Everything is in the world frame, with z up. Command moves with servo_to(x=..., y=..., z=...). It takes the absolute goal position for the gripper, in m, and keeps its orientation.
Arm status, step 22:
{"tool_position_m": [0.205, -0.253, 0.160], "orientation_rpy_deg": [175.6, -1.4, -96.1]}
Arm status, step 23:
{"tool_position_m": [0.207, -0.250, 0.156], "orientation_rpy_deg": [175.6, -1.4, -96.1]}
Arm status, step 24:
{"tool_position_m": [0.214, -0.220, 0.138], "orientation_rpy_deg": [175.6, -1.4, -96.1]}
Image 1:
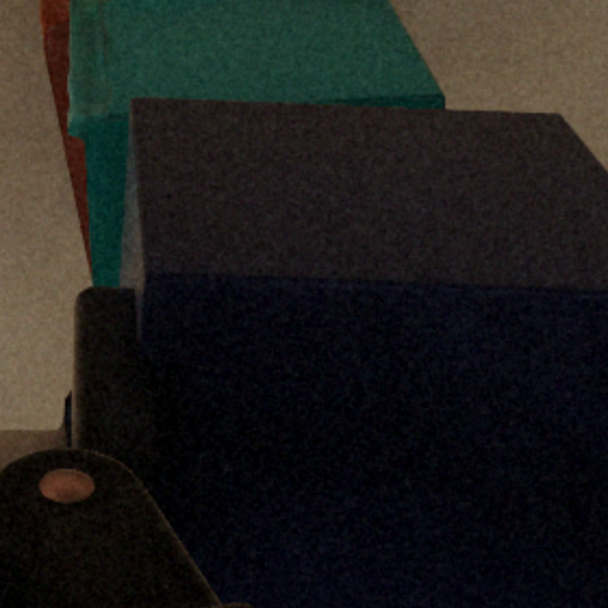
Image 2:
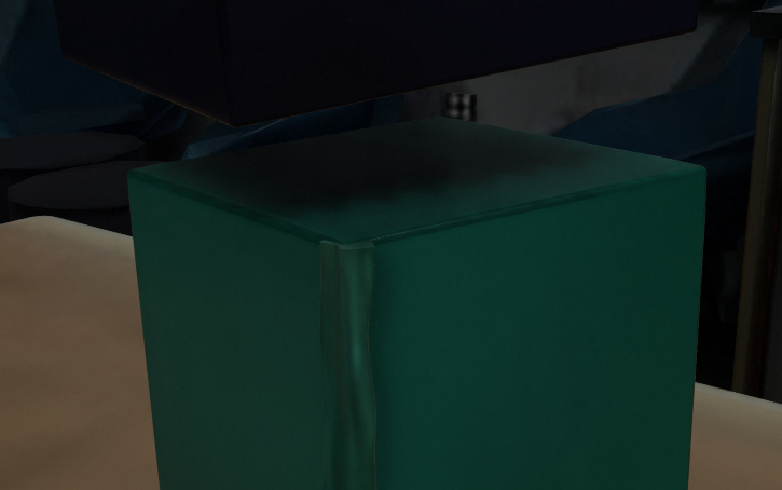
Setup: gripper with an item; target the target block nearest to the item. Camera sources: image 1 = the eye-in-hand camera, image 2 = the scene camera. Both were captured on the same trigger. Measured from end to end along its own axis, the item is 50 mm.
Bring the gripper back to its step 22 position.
servo_to(x=0.205, y=-0.253, z=0.160)
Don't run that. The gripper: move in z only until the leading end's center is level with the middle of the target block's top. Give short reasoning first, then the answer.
Now at [0.214, -0.220, 0.138]
Move by [0.000, 0.000, -0.012]
x: 0.214 + 0.000 = 0.214
y: -0.220 + 0.000 = -0.220
z: 0.138 - 0.012 = 0.126
Answer: servo_to(x=0.214, y=-0.220, z=0.126)
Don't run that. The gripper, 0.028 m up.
servo_to(x=0.214, y=-0.220, z=0.166)
